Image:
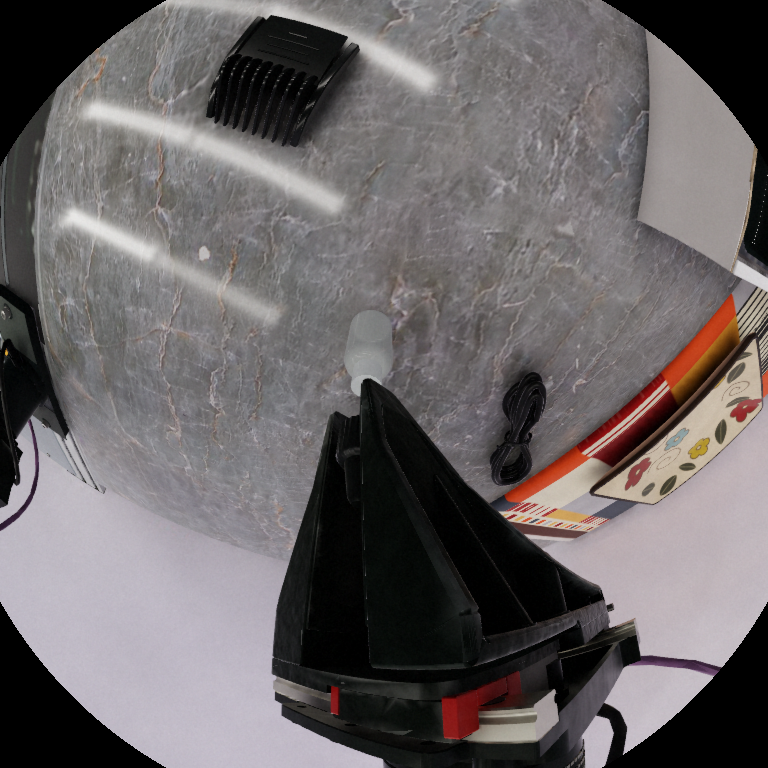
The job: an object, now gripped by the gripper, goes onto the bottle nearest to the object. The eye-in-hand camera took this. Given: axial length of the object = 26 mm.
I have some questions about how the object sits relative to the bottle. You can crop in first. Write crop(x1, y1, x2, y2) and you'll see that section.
crop(260, 320, 490, 550)
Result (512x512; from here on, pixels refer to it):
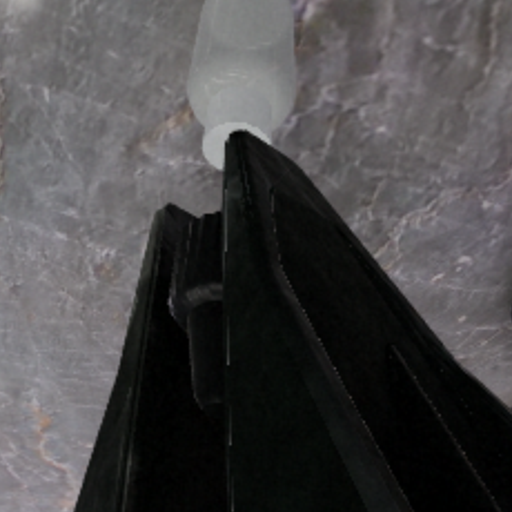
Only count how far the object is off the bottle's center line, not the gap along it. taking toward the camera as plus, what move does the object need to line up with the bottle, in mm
-2.8 mm
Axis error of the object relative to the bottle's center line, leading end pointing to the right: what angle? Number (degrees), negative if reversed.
0
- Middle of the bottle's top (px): [236, 148]
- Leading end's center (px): [230, 246]
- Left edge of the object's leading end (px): [176, 242]
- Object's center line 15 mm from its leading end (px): [225, 337]
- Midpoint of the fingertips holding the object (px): [271, 212]
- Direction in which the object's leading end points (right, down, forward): [0.00, -0.66, 0.75]
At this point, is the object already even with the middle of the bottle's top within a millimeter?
No
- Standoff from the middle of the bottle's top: 23.5 mm
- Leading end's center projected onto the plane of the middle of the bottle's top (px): [238, 136]
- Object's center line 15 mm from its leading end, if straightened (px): [224, 337]
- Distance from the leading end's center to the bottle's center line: 2.8 mm
